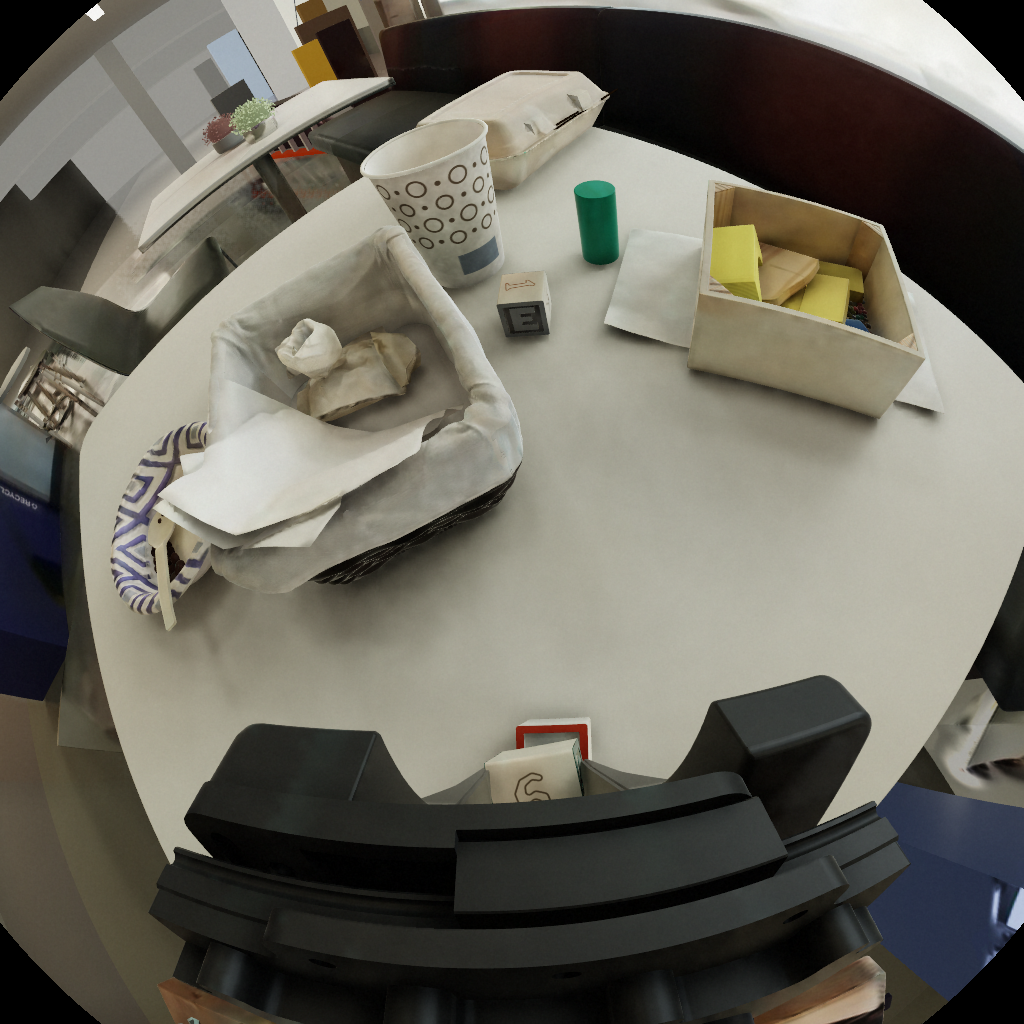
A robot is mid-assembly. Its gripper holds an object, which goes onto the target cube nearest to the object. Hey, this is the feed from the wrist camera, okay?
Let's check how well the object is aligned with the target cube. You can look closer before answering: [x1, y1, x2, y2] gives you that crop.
[450, 680, 650, 880]
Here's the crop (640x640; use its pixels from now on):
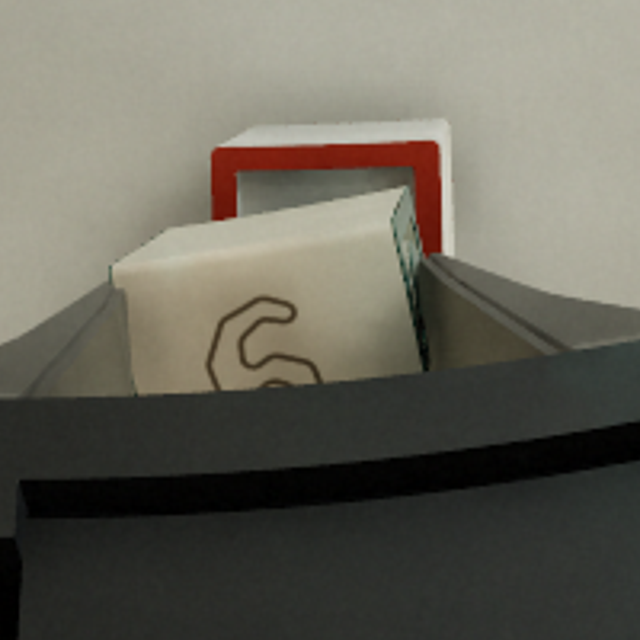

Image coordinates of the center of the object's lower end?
[311, 319]

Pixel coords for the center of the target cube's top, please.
[327, 254]

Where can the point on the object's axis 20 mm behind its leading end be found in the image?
[289, 356]

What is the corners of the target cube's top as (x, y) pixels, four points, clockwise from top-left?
[208, 145], [440, 138], [447, 359], [214, 361]

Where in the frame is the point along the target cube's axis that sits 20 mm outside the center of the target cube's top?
[305, 283]

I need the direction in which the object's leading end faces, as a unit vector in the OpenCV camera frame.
[0.19, 0.36, 0.91]

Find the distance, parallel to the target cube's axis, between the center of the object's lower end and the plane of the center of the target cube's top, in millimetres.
Hard to tell from nearly end-on: roughly 0 to 13 mm. A look from the side would help.

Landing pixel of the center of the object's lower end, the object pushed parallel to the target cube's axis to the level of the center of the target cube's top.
[320, 305]

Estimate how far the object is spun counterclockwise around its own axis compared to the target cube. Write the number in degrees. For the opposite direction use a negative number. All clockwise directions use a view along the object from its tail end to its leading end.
10

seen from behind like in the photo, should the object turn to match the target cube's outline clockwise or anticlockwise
clockwise

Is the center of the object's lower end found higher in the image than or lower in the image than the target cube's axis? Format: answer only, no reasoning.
lower

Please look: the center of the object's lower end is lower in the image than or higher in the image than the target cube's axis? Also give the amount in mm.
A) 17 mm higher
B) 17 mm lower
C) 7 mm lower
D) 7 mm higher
C

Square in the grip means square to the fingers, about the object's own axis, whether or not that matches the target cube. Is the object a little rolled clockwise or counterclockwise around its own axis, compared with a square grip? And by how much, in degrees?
7° counterclockwise

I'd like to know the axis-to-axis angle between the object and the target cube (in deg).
1
